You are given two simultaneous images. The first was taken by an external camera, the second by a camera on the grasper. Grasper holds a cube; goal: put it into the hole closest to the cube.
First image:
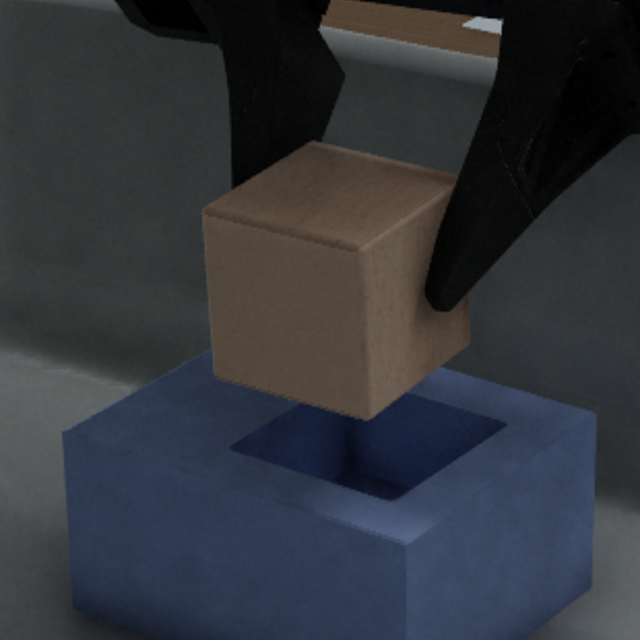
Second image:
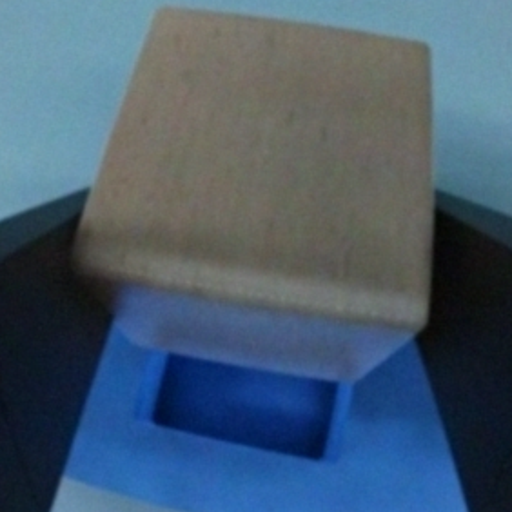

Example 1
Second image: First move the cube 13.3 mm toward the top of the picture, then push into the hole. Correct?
Not yet. That move goes the wrong way. Tilt the cube's top 3 degrees toward the bottom of the picture, pivoting on its leading end. Twist it 2 degrees clockwise, as seen from its top. Move the cube 13.3 mm toward the bottom of the picture. Then guide it straight in.

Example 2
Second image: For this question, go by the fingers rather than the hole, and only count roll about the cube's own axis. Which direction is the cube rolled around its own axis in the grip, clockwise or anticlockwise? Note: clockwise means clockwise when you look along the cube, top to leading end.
Clockwise
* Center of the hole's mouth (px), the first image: (369, 435)
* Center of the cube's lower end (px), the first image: (343, 362)
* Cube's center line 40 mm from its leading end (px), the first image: (335, 211)
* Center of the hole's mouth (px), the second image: (256, 342)
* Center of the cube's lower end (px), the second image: (262, 257)
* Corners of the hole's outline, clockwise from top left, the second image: (182, 226), (373, 263), (337, 466), (130, 420)
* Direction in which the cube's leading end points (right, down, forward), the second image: [0.05, 0.44, 0.90]
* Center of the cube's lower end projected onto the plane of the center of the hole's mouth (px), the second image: (260, 289)
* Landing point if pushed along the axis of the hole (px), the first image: (344, 457)

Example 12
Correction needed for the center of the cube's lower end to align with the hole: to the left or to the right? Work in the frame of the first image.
Right

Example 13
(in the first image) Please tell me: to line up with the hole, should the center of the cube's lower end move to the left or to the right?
Right
